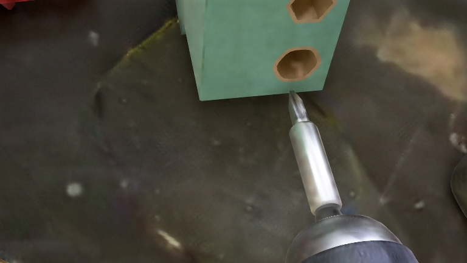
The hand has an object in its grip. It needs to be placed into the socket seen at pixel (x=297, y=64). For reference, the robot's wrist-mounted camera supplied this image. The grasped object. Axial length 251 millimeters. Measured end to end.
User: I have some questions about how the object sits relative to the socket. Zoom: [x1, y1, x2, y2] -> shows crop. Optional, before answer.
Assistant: [210, 30, 350, 170]
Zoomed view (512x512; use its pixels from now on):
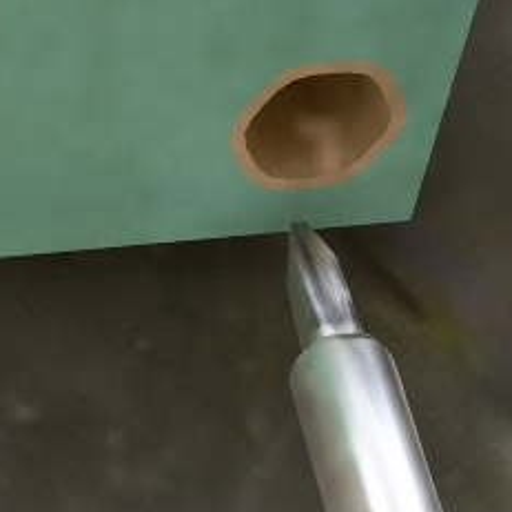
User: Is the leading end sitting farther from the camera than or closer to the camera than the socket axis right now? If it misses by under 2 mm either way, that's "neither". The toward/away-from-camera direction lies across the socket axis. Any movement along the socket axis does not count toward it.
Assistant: Farther
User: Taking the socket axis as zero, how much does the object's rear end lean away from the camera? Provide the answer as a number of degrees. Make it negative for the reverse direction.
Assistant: -4
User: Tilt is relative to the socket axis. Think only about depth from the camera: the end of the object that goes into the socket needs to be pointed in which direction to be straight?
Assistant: Toward the camera
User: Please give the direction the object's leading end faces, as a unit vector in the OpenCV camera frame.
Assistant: [-0.16, -0.75, 0.64]
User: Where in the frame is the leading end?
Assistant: (296, 223)
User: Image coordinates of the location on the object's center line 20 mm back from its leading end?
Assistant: (345, 381)
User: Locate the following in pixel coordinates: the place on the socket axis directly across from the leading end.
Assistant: (324, 144)
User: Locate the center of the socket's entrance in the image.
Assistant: (318, 127)
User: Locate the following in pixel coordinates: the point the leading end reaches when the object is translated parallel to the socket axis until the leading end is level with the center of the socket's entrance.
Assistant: (290, 206)
